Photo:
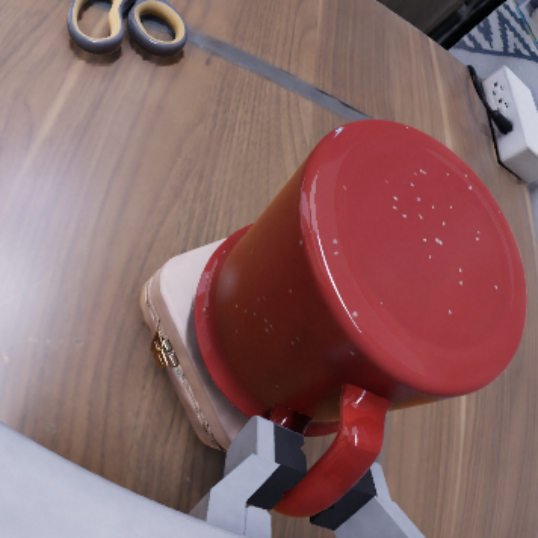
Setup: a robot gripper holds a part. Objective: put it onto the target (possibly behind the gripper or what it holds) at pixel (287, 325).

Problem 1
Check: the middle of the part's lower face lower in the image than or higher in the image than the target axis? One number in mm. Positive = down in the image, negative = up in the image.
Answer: 1.0
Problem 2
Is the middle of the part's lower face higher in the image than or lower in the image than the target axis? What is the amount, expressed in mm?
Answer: 1.0 mm lower
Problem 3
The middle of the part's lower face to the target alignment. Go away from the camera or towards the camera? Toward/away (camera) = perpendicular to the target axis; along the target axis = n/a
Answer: Away
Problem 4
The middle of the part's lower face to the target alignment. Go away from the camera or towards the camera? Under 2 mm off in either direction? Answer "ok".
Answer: Away
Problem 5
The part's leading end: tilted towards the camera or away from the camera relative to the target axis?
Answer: Away
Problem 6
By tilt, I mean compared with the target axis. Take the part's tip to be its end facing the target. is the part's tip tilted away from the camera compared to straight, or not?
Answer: yes
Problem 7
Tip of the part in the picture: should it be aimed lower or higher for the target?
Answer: higher
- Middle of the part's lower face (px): (304, 322)
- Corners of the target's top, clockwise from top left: (166, 270), (313, 215), (381, 364), (251, 454)
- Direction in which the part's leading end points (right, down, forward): [-0.32, 0.45, 0.84]
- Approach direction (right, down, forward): [-0.42, 0.34, 0.84]
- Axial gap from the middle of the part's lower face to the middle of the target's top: 26.8 mm
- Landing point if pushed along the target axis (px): (272, 331)
